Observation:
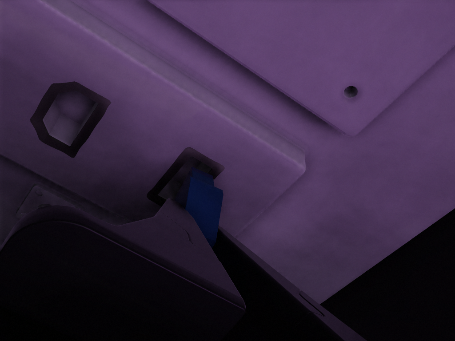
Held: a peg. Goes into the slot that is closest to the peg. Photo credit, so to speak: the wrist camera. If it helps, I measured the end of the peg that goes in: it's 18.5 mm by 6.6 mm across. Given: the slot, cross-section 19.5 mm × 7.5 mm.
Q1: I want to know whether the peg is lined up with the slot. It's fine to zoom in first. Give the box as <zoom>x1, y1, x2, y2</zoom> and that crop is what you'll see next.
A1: <zoom>110, 120, 240, 250</zoom>
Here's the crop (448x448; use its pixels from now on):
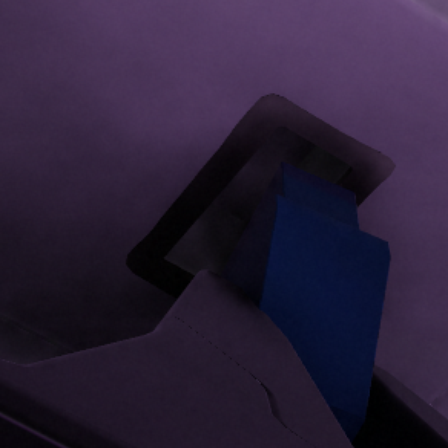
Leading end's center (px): (268,268)
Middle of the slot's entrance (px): (254,217)
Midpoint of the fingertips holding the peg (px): (276,362)
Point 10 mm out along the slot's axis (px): (238,297)
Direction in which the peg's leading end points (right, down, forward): [-0.09, -0.44, 0.89]
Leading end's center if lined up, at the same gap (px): (245,260)
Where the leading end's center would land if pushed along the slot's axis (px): (276,224)
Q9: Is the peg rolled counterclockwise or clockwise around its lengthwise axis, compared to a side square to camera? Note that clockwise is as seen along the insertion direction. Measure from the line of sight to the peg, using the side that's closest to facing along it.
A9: Clockwise
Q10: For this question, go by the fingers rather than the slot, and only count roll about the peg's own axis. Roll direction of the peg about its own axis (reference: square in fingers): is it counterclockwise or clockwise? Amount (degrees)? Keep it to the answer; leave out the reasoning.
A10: Counterclockwise, 8°
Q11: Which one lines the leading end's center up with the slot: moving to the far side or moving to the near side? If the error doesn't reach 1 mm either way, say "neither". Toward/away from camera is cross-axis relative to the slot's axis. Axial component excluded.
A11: neither
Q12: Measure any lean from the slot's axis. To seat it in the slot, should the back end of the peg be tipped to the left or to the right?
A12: left
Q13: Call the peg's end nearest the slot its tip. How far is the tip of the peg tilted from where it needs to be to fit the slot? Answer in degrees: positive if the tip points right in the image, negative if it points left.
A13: -6°
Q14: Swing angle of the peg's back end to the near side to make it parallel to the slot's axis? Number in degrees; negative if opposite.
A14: -14
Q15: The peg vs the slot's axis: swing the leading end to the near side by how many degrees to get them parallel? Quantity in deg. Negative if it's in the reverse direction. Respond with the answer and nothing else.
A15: 14
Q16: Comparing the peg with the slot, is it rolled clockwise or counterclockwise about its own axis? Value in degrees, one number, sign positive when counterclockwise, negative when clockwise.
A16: 8
